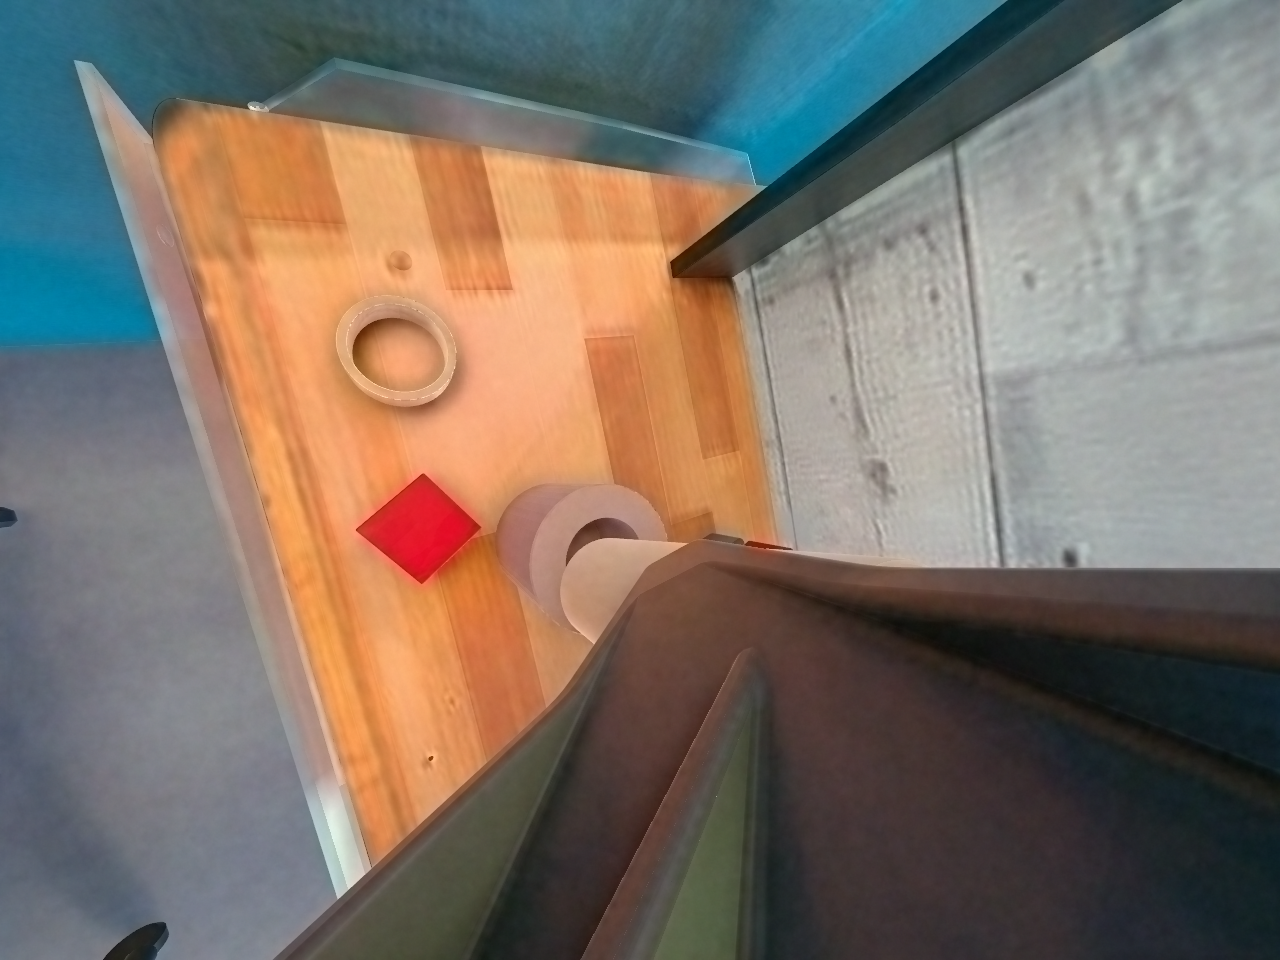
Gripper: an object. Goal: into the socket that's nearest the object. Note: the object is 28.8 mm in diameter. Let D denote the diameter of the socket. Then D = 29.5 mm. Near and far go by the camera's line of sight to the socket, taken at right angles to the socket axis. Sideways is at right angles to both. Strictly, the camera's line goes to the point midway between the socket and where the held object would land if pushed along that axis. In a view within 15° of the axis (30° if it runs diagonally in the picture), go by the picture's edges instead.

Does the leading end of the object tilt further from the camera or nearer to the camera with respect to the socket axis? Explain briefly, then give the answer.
Leading end at (607, 587)
10 mm back along its center line: (620, 592)
If it were straight, that would be at (623, 595)
The difference has a component of 3.8 px nearer to the camera
At about 3.18 px/mm, that's 3.8 / 3.18 = 1.2 mm
Its back end leans asin(1.2 / 10) = 7° that way, so its leading end points further from the camera
So: Further
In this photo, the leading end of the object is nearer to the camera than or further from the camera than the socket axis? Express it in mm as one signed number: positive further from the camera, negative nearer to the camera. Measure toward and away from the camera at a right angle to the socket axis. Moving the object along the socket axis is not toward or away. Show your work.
Leading end at (607, 587), socket at (605, 559)
Gap along the axis ≈ 22.6 mm
Pushed straight in, it lands at (580, 572)
Its miss has a component of 17.6 px nearer to the camera
Scale that way ≈ 2.6 px/mm
Offset = 17.6 / 2.6 = 6.8 mm
So: -6.8
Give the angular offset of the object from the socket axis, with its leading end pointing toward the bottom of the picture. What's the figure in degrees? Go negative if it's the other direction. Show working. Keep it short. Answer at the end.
Leading end at (607, 587)
10 mm back along its center line: (620, 592)
If it were straight, that would be at (623, 595)
The difference has a component of 1.9 px toward the top of the picture
At about 3.8 px/mm, that's 1.9 / 3.8 = 0.5 mm
Its back end leans asin(0.5 / 10) = 3° that way, so its leading end points toward the bottom of the picture
So: +3
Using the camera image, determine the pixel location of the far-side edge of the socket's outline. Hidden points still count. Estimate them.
(638, 574)
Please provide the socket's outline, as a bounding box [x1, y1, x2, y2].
[565, 517, 642, 601]
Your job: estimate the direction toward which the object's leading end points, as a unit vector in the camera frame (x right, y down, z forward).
[-0.41, 0.10, 0.91]
